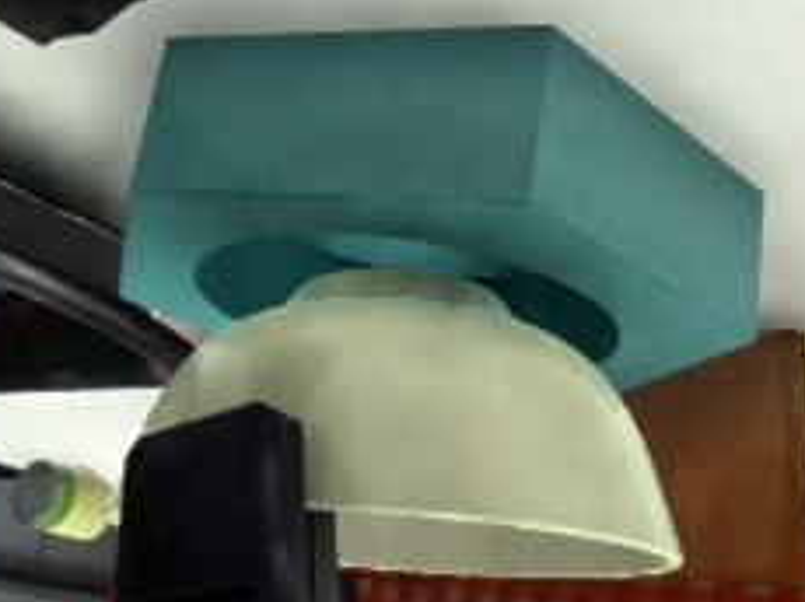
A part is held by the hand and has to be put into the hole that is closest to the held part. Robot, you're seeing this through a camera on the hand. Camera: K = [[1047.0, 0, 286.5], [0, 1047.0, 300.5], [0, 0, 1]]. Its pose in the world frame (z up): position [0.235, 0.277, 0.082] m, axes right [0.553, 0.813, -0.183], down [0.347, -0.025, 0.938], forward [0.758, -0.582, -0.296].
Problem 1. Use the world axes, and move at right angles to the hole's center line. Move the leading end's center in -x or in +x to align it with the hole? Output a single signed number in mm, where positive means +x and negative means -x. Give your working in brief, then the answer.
Move right ≈ 0.8 mm, along [0.52, 0.86, 0.00]
Move away from the camera ≈ 21.4 mm, along [0.86, -0.52, 0.00]
x: 0.8 × 0.52 + 21.4 × 0.86 = 18.8 mm
Answer: 18.8
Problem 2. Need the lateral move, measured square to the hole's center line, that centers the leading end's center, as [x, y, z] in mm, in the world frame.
[18.7, -10.4, 0.0]
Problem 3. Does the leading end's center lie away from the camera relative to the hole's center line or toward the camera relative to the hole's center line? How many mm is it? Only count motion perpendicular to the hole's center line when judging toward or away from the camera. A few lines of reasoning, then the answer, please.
Leading end at [398, 303], hole at [400, 318]
Gap along the axis ≈ 4.4 mm
Pushed straight in, it lands at [402, 277]
Its miss has a component of 40.0 px toward the camera
Scale that way ≈ 1.87 px/mm
Offset = 40.0 / 1.87 = 21.4 mm
Answer: 21.4 mm toward
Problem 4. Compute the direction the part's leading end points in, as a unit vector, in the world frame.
[-0.04, -0.09, -1.00]
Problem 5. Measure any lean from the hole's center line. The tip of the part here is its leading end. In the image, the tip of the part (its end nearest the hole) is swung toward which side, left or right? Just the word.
left
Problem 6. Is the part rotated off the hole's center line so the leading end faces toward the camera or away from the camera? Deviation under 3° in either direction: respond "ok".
ok
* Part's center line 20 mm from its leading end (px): [391, 428]
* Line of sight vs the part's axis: 72°
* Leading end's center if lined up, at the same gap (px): [396, 341]
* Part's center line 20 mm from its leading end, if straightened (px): [378, 427]
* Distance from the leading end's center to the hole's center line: 21.4 mm
